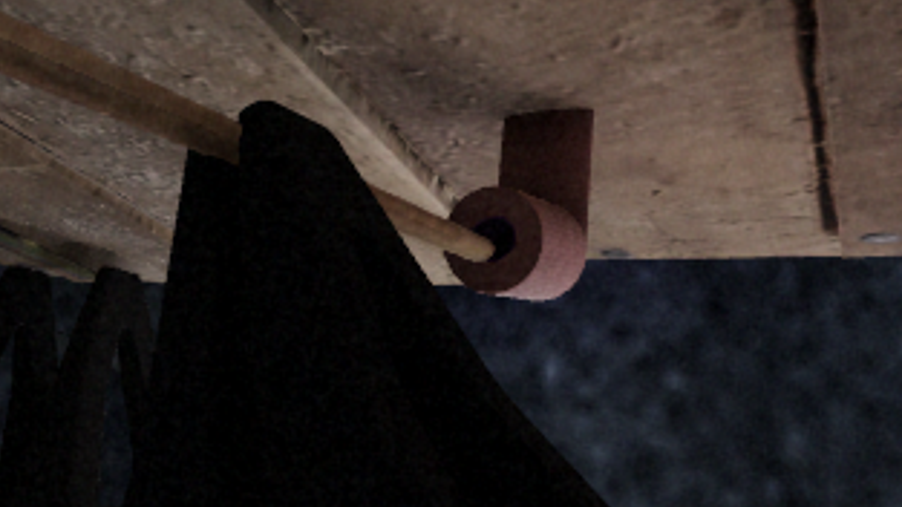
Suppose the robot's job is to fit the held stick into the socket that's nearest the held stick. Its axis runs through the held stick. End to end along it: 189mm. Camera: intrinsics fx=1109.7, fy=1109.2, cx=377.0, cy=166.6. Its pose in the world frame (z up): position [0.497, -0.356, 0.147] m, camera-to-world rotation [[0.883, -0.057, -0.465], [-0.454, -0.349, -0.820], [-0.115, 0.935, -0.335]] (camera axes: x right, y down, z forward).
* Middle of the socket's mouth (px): [491, 239]
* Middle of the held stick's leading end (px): [481, 250]
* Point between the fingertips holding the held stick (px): [261, 128]
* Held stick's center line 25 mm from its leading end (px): [414, 221]
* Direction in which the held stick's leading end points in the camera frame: [0.43, 0.22, 0.87]
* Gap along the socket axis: 1 mm
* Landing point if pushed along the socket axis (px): [484, 251]
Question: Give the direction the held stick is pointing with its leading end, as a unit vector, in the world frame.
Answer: [-0.04, -0.99, -0.14]
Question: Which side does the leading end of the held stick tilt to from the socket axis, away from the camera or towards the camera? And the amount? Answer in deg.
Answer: 1° away
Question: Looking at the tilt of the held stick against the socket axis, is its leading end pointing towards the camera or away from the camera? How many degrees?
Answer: 1° away
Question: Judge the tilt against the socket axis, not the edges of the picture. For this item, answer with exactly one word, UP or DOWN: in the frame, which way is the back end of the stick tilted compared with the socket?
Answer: UP
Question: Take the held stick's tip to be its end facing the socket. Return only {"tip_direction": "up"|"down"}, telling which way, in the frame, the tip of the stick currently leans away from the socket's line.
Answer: {"tip_direction": "down"}
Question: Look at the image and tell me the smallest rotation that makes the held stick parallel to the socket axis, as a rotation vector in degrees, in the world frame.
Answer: [4, 0, 2]
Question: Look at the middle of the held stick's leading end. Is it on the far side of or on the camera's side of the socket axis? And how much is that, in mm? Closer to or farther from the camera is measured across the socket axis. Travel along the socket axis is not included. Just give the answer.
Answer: 1 mm to the far side
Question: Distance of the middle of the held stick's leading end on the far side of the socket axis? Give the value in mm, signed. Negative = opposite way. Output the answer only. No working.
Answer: 1
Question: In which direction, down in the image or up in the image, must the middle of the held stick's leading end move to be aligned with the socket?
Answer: Up
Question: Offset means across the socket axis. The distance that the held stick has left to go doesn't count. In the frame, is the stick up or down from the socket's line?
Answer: It's down from the line in the frame.
